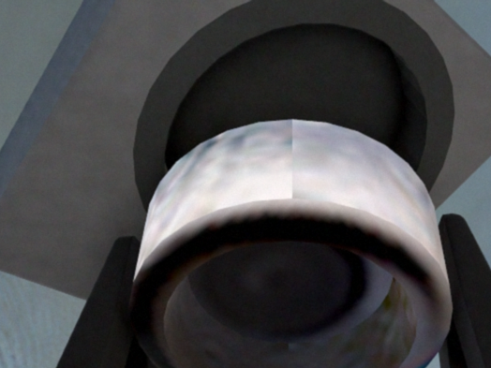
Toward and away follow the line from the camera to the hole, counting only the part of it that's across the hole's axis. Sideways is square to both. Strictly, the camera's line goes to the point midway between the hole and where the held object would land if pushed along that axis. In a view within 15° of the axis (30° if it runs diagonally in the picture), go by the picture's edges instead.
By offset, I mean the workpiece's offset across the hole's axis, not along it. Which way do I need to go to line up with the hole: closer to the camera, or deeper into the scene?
Closer to the camera.

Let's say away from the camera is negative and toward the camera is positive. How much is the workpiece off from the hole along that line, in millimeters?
-4.4 mm

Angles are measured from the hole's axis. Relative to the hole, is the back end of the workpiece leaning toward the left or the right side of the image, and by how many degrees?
Toward the left side, 14 degrees

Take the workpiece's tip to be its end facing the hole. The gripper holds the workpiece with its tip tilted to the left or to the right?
The tip is tilted to the right.

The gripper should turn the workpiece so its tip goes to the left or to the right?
So the tip goes to the left.

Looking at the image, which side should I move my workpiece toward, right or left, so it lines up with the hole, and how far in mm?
Right, 8.9 mm
